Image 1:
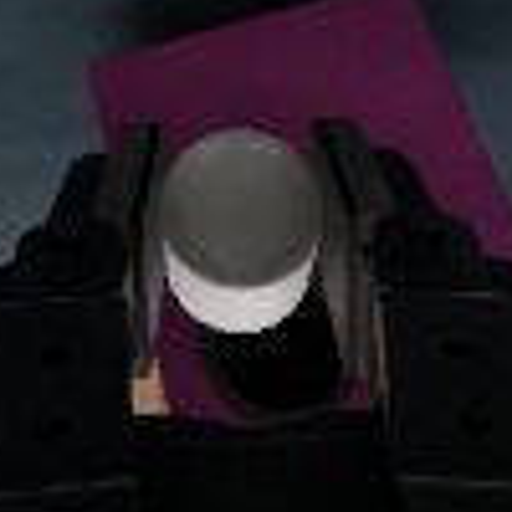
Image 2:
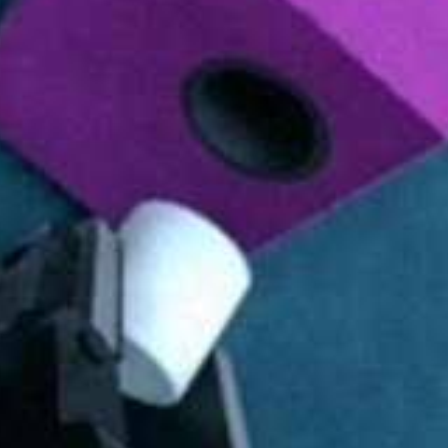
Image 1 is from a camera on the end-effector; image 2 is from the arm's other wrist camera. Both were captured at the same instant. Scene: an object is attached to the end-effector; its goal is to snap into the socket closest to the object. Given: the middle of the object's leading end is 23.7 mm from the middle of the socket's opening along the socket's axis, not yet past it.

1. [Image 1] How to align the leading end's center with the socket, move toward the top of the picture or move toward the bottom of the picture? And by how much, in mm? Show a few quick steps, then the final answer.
Leading end at [238, 255], socket at [281, 335]
Gap along the axis ≈ 23.7 mm
Pushed straight in, it lands at [238, 282]
Its miss has a component of 52.7 px toward the top of the picture
Scale that way ≈ 5.55 px/mm
Offset = 52.7 / 5.55 = 9.5 mm
=> 9.5 mm down
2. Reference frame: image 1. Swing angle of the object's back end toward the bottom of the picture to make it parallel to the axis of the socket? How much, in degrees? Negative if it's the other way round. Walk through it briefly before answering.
Leading end at [238, 255]
20 mm back along its center line: [240, 216]
If it were straight, that would be at [239, 226]
The difference has a component of 10.8 px toward the top of the picture
At about 6.57 px/mm, that's 10.8 / 6.57 = 1.6 mm
Its back end leans asin(1.6 / 20) = 5° that way, so its leading end points toward the bottom of the picture
=> 5
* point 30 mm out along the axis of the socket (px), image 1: [289, 307]
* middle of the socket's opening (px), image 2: [252, 123]
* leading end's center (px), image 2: [189, 249]
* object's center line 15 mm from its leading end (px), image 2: [145, 313]
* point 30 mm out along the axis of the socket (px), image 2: [181, 237]
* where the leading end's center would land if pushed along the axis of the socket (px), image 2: [242, 162]
